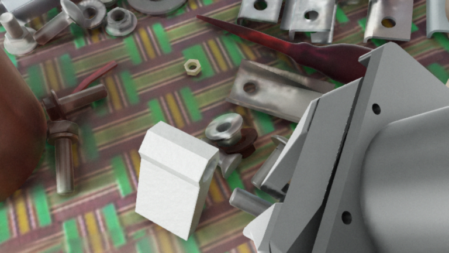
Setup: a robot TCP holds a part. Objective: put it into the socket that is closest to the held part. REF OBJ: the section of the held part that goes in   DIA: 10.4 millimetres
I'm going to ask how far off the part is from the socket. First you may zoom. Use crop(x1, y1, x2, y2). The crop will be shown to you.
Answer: crop(200, 140, 300, 240)
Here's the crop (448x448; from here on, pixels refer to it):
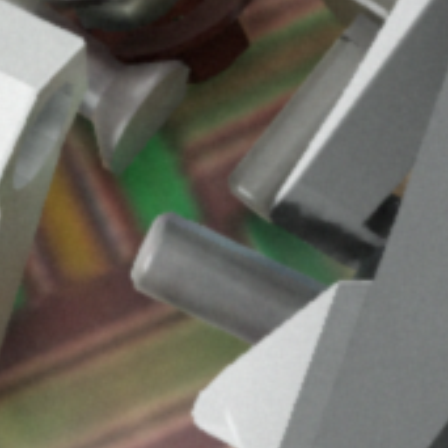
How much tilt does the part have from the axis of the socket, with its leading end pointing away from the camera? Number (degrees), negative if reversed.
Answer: -15
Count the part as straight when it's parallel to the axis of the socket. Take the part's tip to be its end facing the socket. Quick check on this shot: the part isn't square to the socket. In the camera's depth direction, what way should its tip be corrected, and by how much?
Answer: Away from the camera, 15°
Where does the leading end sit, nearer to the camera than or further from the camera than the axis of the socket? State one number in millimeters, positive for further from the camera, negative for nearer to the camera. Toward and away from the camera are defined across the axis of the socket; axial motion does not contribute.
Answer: 5.2
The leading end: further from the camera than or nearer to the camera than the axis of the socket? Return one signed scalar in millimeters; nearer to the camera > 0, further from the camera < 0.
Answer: -5.2
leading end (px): (145, 245)
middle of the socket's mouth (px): (43, 136)
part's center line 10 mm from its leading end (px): (219, 281)
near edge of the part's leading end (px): (148, 248)
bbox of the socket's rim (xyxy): [13, 82, 72, 189]
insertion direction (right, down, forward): [-0.88, -0.41, 0.25]
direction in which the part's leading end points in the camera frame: [-0.90, -0.43, 0.00]
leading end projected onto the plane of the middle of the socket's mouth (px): (29, 186)
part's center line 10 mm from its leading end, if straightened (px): (218, 283)
